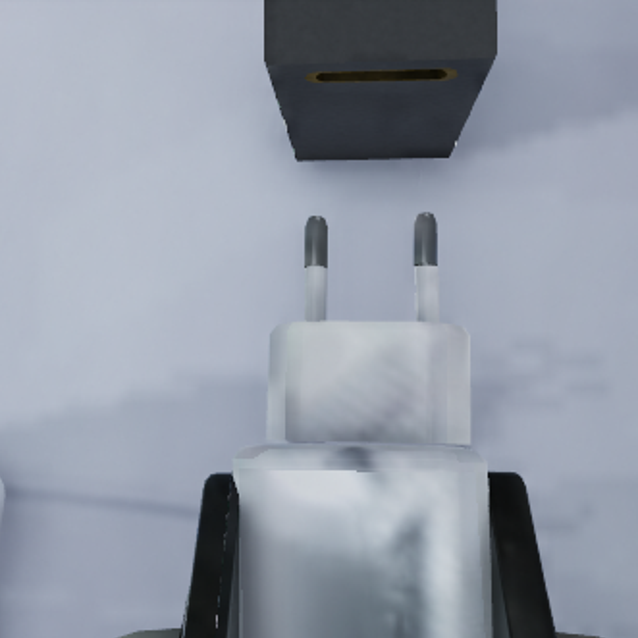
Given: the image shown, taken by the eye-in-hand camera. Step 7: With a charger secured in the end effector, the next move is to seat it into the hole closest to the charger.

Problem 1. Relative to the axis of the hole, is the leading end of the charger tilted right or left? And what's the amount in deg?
1° right
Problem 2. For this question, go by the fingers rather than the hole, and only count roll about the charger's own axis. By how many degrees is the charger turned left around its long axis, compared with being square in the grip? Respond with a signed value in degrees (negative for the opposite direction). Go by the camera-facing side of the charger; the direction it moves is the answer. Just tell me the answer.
8
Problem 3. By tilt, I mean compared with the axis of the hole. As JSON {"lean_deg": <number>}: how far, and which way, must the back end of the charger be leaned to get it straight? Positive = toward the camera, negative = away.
{"lean_deg": -6}
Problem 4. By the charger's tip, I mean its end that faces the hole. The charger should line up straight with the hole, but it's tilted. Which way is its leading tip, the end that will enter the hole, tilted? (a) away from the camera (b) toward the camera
a
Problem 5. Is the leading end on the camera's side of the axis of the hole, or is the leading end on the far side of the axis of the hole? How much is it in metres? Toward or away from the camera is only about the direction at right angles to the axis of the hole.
0.010 m to the camera's side
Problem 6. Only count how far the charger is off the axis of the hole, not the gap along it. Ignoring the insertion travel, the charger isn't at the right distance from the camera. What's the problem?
It's too close to the camera.
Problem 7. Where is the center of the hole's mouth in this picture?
(381, 75)
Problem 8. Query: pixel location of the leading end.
(370, 214)
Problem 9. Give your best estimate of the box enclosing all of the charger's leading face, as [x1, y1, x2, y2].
[304, 209, 436, 218]
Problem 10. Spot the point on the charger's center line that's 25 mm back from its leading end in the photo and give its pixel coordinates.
(369, 361)
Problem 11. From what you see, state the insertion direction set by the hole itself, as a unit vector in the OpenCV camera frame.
[0.00, -1.00, 0.02]
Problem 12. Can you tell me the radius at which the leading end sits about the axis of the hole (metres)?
0.010
